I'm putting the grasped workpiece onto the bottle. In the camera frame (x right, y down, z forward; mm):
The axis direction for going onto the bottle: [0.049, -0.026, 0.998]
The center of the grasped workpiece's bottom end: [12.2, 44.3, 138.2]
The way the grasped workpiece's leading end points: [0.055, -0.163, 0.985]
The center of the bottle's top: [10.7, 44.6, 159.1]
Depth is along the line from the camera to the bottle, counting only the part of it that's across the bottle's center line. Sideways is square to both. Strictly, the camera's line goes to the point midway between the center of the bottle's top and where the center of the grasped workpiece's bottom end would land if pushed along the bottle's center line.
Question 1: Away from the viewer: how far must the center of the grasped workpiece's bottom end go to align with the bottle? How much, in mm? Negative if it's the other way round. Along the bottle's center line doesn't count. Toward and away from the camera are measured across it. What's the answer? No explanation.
0.7
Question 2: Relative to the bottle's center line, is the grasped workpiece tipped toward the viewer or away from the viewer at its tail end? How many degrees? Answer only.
8° away
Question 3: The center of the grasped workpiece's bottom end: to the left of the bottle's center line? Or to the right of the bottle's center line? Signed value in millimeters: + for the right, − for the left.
2.6
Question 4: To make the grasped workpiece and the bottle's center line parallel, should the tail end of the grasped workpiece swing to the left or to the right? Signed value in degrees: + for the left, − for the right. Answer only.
-1
